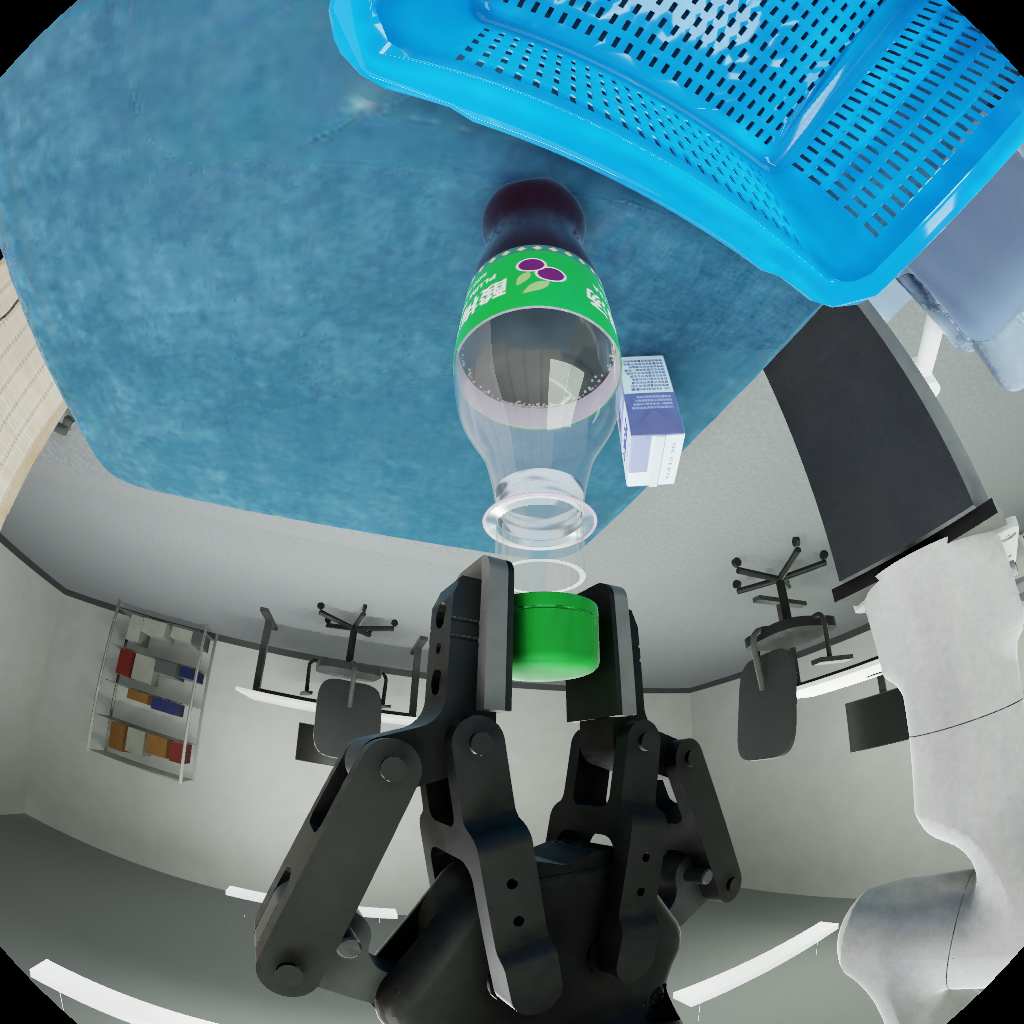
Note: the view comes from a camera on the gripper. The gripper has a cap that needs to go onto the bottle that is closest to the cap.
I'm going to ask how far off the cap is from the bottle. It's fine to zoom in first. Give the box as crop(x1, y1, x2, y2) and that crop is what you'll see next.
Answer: crop(440, 500, 640, 700)
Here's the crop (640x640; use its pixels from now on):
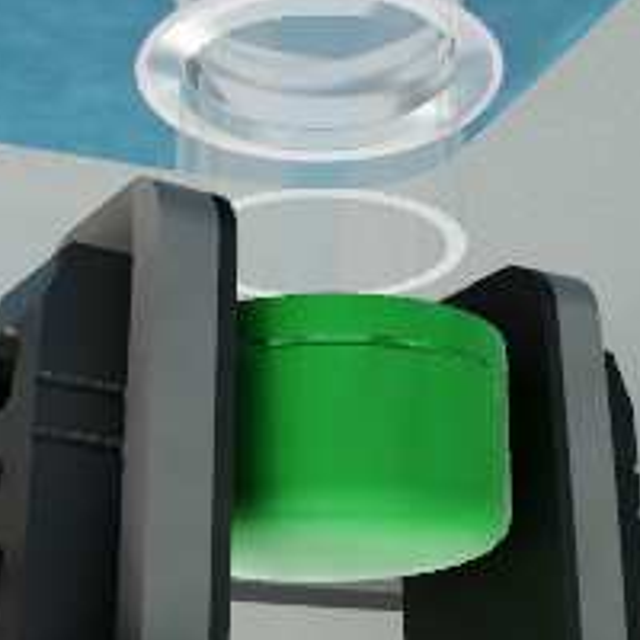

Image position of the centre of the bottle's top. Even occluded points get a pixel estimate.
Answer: (319, 250)

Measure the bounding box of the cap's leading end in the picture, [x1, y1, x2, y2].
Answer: [143, 291, 504, 406]

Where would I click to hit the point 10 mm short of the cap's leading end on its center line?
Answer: (325, 470)

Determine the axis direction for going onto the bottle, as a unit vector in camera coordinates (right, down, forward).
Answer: [0.02, -0.86, 0.51]

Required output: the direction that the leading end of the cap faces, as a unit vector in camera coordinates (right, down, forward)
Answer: [0.01, -0.86, 0.51]

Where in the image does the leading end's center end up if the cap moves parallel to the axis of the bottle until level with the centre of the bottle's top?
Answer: (323, 262)

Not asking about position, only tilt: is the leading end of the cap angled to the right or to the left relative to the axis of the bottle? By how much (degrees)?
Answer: left, 1 deg

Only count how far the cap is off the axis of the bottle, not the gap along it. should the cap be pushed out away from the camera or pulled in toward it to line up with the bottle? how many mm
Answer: pulled in toward the camera, 3 mm

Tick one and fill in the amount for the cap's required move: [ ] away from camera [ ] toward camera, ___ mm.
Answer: Toward camera, 3 mm

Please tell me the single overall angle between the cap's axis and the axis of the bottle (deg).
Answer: 1 deg
